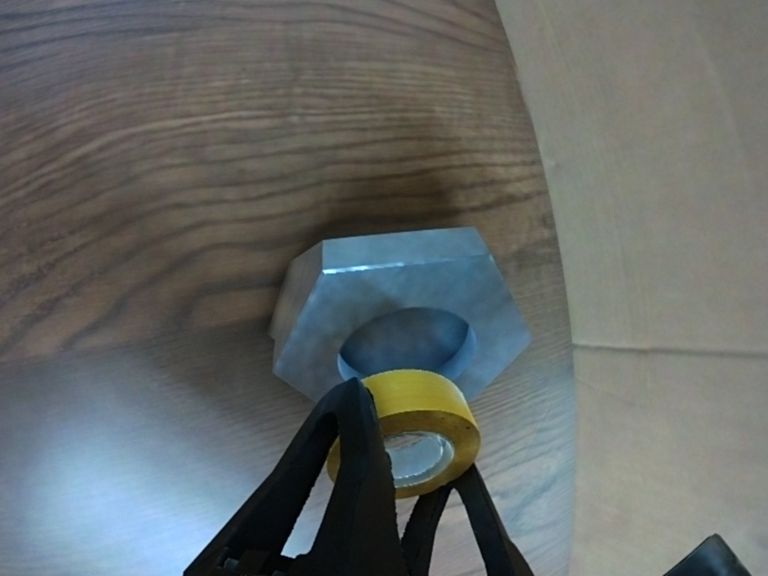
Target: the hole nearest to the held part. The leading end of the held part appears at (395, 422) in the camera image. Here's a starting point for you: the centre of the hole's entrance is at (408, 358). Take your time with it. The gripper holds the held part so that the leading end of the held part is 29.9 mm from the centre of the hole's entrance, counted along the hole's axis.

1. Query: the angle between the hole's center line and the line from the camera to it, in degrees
51.4°
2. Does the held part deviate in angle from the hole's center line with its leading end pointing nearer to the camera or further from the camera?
Further
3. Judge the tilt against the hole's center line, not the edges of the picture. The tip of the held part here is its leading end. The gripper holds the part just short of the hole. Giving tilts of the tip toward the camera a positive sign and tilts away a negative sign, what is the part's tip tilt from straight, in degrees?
-9.4°
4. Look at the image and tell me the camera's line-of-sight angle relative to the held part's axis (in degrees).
50.7°
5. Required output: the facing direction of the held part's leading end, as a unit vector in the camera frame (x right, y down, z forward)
[-0.16, -0.49, 0.86]
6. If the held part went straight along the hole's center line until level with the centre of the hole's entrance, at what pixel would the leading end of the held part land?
(385, 362)
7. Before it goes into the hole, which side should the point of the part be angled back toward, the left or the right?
It should be angled back toward the right.
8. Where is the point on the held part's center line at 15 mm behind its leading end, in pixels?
(403, 453)
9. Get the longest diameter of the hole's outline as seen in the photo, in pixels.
140 px
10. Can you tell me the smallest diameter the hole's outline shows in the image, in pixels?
88 px
